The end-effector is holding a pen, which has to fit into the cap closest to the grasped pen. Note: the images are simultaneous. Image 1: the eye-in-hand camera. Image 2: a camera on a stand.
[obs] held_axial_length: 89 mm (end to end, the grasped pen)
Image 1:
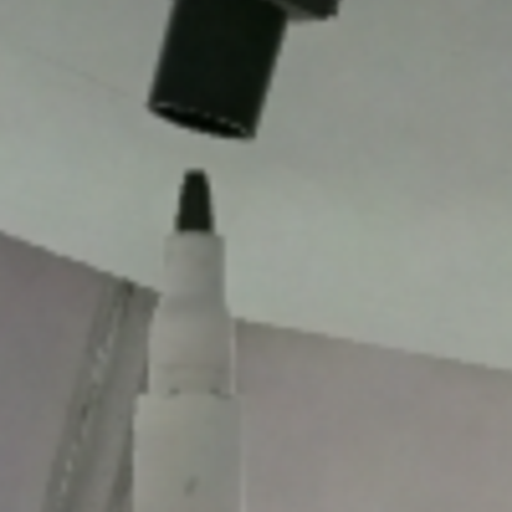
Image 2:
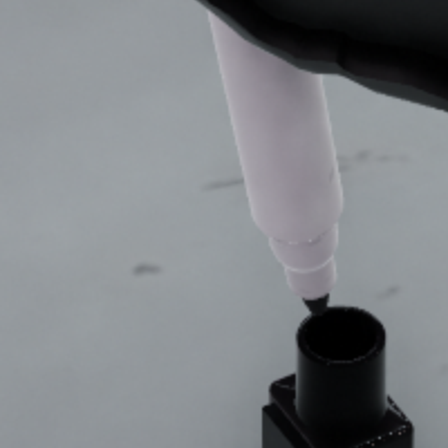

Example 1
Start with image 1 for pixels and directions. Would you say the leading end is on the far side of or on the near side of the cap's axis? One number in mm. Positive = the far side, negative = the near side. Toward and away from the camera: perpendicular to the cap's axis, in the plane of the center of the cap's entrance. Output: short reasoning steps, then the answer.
Image 1: leading end at [195, 170], cap at [200, 122]
Image 2: leading end at [318, 308], cap at [341, 335]
Let g be the gap along the axis, d the offset away from image 1's camera, and s the offset to the right in image 1
s ≈ 0.6 mm
In image 1 it looks 3.7 mm out along the axis: 0.98 g + 0.18 d = 3.7
In image 2 it looks -2.3 mm across the axis (right is positive): -0.9 d - 0.43 s = -2.3
Solving: g = 3.4 mm, d = 2.3 mm
Final answer: 2.3

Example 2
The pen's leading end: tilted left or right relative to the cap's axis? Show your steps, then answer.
Leading end at [195, 170]
20 mm back along its center line: [191, 417]
If it were straight, that would be at [131, 409]
The difference has a component of 59.6 px right
At about 12.24 px/mm, that's 59.6 / 12.24 = 4.9 mm
Its tail end leans asin(4.9 / 20) = 14° that way, so its leading end points left
Final answer: left
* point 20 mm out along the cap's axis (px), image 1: [135, 365]
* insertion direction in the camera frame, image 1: [0.26, -0.96, -0.04]
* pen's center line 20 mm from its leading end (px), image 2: [295, 194]
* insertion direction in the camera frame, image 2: [0.03, 0.68, 0.73]
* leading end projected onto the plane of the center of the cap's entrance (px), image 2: [318, 333]
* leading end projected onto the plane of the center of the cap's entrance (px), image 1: [206, 130]

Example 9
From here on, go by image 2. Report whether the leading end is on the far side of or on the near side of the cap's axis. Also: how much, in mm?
0.4 mm to the far side

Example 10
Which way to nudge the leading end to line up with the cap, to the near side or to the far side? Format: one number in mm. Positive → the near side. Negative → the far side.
0.4

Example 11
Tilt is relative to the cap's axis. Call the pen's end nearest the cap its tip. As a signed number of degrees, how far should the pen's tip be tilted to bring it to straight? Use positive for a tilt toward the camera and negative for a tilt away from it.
+13°
